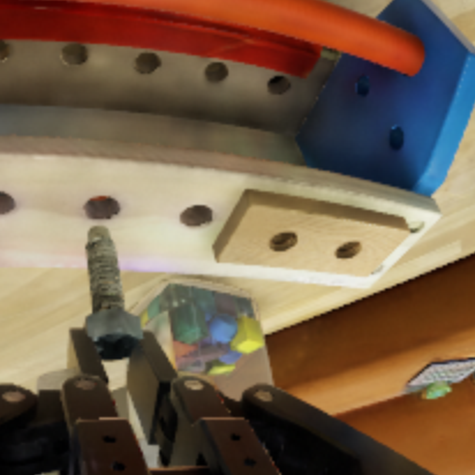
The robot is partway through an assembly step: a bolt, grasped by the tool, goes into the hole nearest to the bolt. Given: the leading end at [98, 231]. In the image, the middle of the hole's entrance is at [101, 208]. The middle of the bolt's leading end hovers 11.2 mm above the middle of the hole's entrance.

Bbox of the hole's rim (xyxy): [83, 196, 119, 219]
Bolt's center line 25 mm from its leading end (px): [105, 284]
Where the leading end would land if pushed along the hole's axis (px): [95, 209]
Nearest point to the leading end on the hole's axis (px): [104, 230]

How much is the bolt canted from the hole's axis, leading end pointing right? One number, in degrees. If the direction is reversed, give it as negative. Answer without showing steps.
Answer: -1

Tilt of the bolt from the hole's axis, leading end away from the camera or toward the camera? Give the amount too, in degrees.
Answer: 5° away
